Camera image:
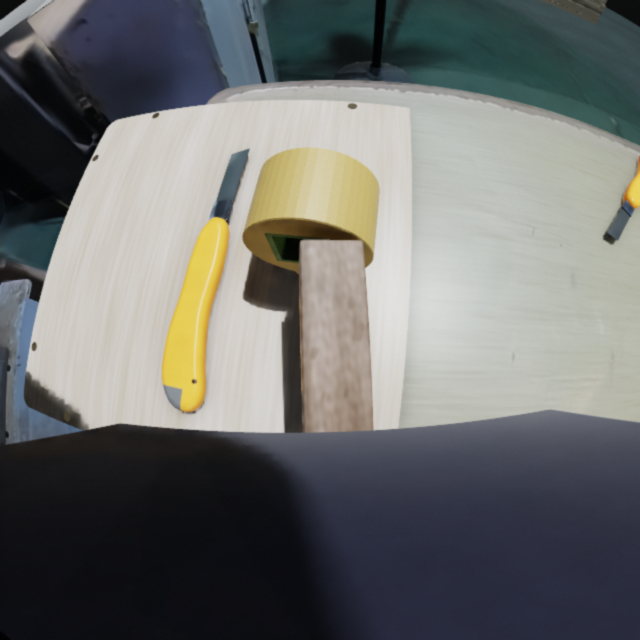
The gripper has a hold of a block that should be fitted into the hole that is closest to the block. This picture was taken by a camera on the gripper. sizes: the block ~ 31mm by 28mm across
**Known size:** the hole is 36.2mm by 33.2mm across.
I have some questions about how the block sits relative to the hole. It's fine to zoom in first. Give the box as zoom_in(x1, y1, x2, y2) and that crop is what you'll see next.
zoom_in(190, 140, 560, 510)
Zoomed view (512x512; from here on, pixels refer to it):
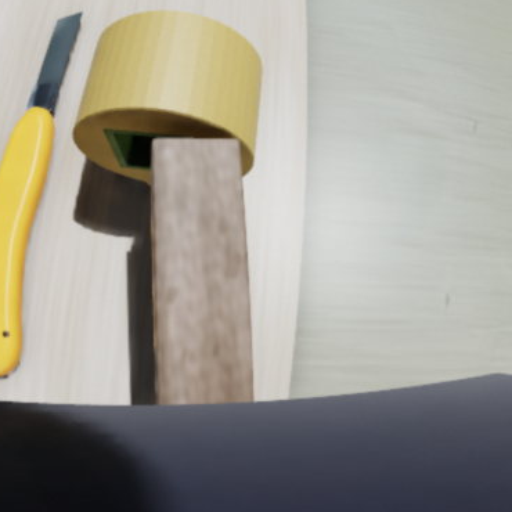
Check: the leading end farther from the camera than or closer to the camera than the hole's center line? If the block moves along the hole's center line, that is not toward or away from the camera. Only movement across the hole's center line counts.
Closer
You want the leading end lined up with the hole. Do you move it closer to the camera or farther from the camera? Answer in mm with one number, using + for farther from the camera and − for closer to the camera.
20
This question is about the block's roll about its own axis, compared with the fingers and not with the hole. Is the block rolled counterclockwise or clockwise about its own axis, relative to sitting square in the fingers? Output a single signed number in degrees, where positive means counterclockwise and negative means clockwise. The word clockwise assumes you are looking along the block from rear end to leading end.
-7.6
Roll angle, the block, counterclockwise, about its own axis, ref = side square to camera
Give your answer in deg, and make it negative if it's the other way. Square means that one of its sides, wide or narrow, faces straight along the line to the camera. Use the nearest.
-6.7
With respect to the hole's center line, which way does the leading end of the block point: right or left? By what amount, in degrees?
Left, 10.4 degrees
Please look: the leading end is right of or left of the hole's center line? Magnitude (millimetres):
Right, 12 mm
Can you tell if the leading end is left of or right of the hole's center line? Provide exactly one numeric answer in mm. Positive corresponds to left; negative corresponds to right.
-12
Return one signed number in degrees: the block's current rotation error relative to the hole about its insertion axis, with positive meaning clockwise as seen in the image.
7.9
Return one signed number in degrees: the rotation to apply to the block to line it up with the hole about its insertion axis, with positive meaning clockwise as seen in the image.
-7.9
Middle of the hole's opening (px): (162, 154)
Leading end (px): (192, 152)
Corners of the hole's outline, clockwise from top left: (112, 133), (204, 142), (205, 174), (126, 165)
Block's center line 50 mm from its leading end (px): (197, 285)
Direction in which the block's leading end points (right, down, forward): [-0.03, -0.98, 0.19]
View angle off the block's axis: 67.1 degrees
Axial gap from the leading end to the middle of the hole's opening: 6 mm
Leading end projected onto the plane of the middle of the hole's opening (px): (194, 139)
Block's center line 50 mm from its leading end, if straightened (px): (171, 284)
